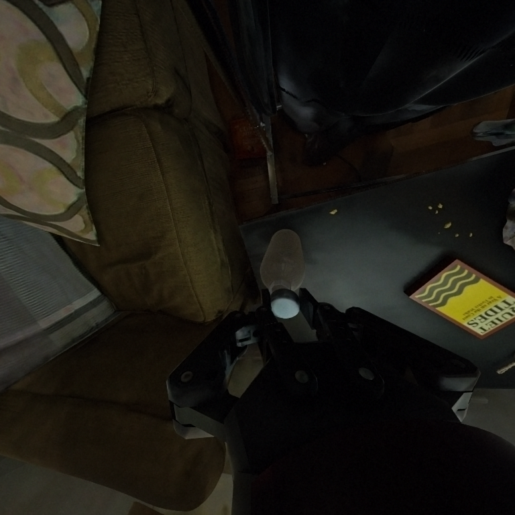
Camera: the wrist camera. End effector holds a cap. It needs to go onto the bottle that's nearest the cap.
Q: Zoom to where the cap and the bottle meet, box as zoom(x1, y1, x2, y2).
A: zoom(230, 240, 330, 340)
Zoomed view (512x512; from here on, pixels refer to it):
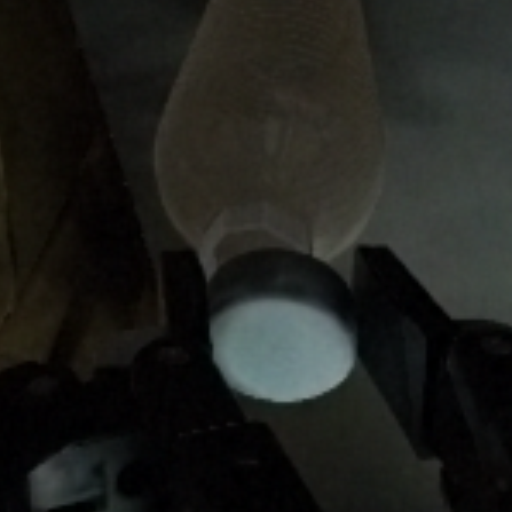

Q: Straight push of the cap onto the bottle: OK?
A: No. Swing the cap's rear end 9° closer to the camera, pivoting on its leading end. Move the cap 5.4 mm left. Then push it straight on.
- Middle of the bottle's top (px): (254, 270)
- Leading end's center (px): (277, 303)
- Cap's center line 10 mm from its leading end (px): (276, 340)
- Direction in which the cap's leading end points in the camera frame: [0.17, -0.51, 0.85]
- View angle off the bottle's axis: 34°
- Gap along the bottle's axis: 11.6 mm
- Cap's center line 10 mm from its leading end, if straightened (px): (276, 334)
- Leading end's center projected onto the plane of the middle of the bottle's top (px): (279, 270)
